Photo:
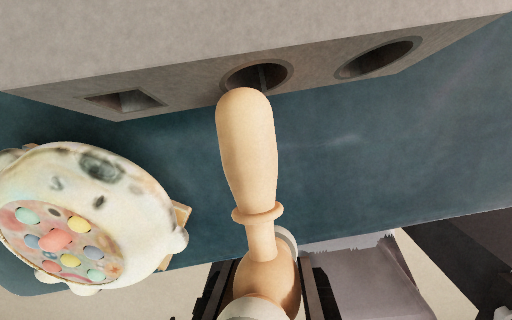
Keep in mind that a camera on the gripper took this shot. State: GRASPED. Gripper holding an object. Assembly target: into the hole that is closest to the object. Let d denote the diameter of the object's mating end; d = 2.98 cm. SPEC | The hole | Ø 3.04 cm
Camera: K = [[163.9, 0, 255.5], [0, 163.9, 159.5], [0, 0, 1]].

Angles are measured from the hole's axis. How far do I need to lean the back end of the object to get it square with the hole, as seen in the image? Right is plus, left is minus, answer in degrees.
3°
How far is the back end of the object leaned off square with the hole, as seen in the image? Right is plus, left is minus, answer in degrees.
-3°
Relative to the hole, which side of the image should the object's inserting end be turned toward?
Left
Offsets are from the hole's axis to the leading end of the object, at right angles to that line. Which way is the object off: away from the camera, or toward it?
away
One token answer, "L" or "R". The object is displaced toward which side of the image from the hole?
L
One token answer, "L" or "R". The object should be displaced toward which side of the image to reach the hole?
R
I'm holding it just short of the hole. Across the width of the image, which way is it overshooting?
To the left.
